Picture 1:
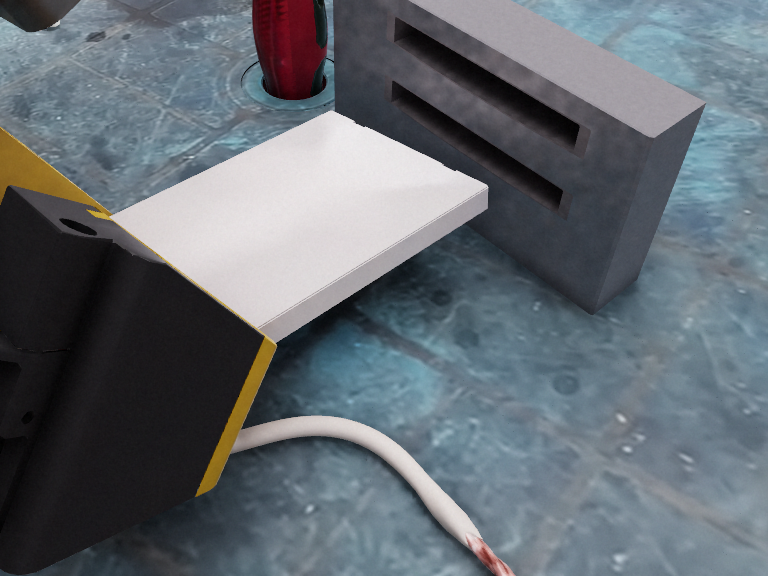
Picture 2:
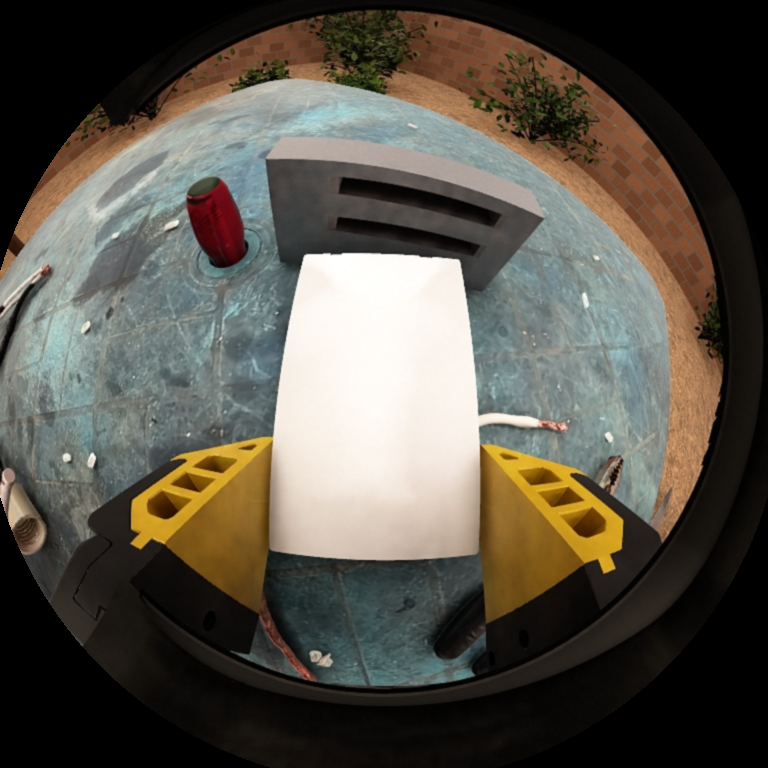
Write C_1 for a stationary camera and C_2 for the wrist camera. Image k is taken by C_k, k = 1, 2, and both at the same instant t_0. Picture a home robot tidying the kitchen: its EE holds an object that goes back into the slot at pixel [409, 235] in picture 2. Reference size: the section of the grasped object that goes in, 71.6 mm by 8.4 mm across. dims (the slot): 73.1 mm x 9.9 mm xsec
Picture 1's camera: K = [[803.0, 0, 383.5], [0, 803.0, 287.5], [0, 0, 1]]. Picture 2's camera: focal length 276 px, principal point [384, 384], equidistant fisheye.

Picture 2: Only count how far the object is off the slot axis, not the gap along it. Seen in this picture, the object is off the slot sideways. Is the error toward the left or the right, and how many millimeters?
Toward the left, 13.1 mm

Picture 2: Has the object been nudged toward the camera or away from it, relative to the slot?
Away from it

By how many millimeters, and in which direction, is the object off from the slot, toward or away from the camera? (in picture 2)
0.9 mm away from the camera

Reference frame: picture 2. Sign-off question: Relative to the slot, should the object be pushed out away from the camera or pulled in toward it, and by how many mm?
In toward the camera, 0.9 mm

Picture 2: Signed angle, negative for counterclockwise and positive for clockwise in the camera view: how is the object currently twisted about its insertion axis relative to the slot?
-10°

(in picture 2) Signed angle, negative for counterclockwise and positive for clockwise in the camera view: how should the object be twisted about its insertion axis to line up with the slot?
10°

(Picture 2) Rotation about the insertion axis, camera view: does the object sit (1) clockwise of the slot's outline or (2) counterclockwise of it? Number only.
2
